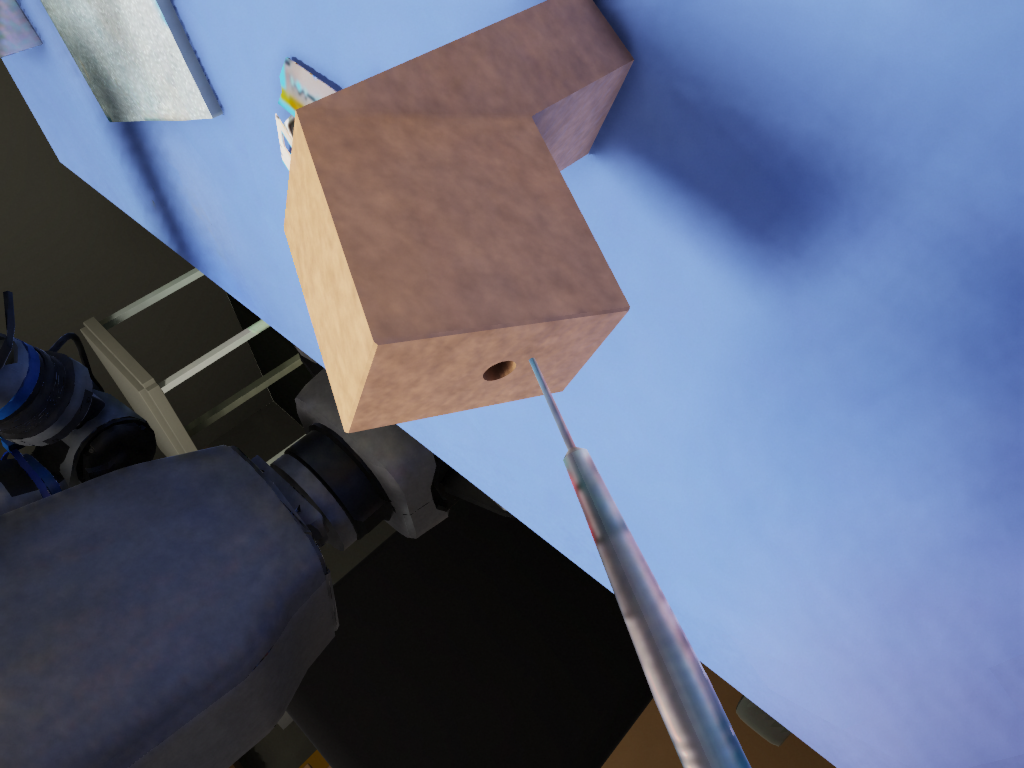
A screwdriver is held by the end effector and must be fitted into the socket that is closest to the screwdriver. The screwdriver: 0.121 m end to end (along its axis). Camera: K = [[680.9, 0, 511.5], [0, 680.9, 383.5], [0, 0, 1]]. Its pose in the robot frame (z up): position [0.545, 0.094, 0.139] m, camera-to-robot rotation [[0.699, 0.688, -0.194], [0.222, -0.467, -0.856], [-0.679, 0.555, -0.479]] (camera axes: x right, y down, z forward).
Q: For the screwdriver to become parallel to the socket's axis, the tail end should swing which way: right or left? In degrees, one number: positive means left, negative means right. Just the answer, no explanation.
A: 1

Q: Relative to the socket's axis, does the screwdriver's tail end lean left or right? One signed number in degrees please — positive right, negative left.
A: 1

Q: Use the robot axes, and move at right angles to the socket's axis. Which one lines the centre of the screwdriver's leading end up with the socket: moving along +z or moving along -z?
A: +z

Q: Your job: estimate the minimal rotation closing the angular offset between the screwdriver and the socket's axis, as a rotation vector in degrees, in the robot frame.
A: [0, -1, -1]

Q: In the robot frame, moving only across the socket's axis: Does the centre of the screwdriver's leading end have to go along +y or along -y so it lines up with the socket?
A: -y

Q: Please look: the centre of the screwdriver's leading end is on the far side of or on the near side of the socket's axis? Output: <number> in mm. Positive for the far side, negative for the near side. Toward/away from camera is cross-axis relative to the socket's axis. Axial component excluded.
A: -4

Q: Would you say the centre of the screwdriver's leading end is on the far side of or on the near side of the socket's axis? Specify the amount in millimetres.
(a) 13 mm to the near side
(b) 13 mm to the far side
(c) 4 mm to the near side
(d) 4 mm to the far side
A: c

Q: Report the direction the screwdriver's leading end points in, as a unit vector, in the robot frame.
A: [-0.91, -0.01, -0.40]

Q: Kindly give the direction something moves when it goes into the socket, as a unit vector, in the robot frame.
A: [-0.91, 0.00, -0.41]
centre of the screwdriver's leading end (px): (531, 359)
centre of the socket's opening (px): (499, 371)
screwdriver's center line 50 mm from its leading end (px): (657, 635)
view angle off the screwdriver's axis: 66°
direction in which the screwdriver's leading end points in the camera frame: [-0.37, -0.85, 0.38]
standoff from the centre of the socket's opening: 2 mm
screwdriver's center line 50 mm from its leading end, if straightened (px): (652, 637)
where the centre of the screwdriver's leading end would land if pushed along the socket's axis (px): (527, 349)
